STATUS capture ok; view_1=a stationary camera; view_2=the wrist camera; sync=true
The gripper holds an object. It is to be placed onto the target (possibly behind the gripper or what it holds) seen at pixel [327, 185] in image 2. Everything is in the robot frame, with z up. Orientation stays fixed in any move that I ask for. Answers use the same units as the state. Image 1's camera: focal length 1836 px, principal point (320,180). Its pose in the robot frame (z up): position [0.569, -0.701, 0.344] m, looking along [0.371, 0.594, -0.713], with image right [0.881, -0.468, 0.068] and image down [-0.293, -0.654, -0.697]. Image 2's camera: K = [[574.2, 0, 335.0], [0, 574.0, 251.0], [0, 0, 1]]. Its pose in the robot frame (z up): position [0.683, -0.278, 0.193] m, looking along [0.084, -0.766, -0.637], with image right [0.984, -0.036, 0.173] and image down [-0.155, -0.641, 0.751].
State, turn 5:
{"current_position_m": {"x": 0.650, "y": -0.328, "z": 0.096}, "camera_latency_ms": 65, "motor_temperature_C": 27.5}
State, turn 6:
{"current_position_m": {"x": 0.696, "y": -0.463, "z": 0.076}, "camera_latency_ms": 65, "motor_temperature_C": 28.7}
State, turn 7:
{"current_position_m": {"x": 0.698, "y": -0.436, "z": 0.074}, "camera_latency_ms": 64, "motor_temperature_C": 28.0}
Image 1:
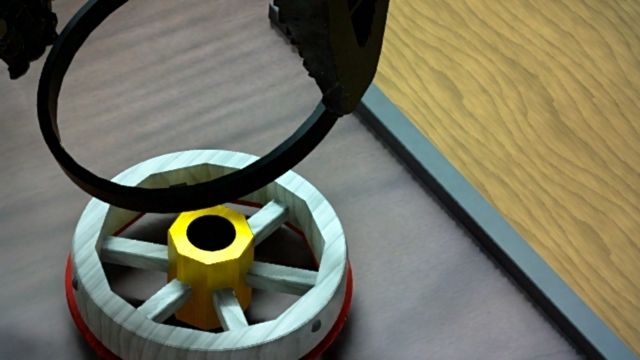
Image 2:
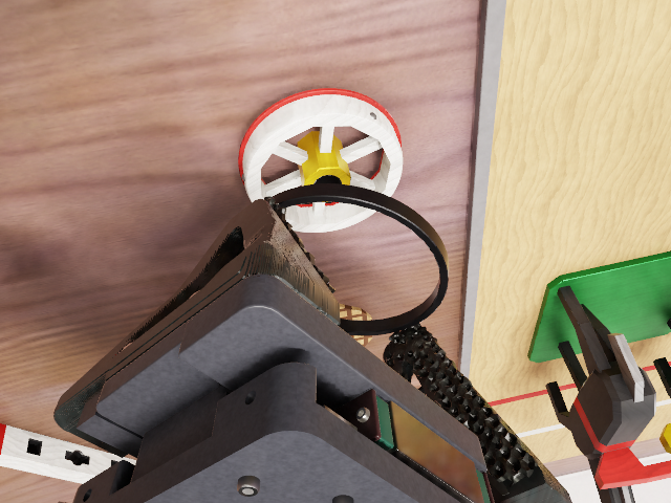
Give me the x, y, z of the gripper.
{"x": 0.698, "y": -0.436, "z": 0.074}
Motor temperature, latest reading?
28.0 C
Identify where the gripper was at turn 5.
{"x": 0.650, "y": -0.328, "z": 0.096}
